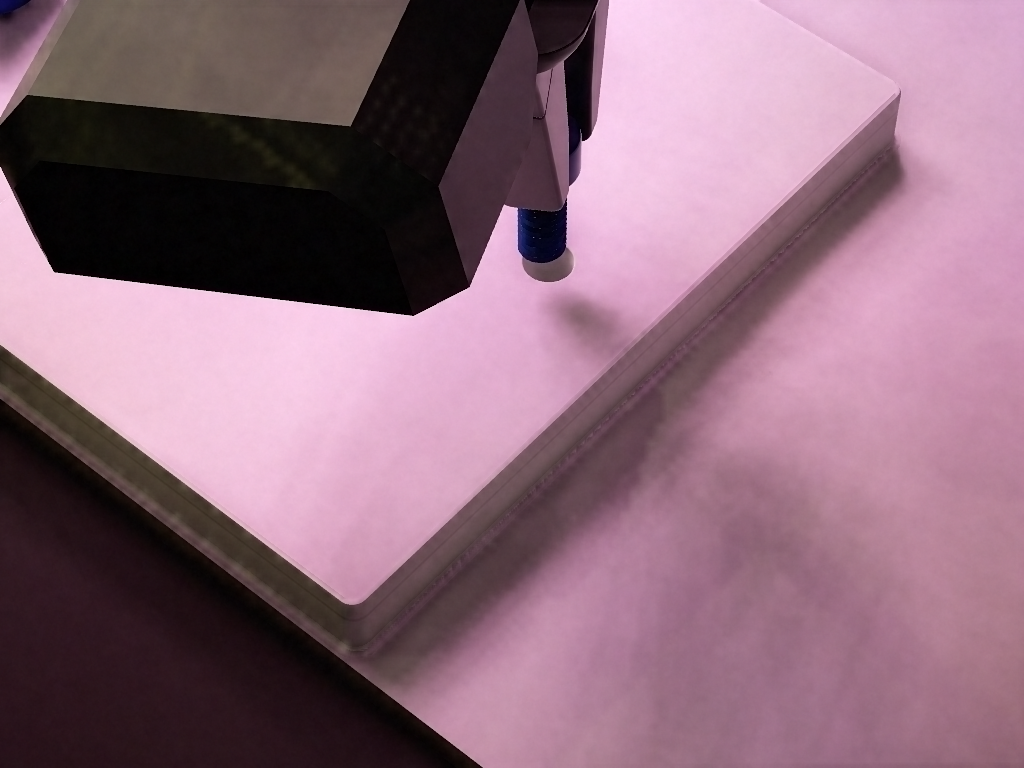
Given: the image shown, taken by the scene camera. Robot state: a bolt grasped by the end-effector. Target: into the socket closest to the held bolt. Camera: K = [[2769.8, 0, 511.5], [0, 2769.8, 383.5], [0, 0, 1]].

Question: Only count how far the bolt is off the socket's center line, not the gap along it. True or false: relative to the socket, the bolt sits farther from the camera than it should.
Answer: False
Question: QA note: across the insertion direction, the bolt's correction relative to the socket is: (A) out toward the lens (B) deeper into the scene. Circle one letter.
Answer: B
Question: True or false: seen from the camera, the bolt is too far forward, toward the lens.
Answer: True
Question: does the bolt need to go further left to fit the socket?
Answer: no
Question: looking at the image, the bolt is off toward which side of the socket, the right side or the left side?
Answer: the left side
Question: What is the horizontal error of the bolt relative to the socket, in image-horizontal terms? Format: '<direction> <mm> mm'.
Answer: left 1.2 mm
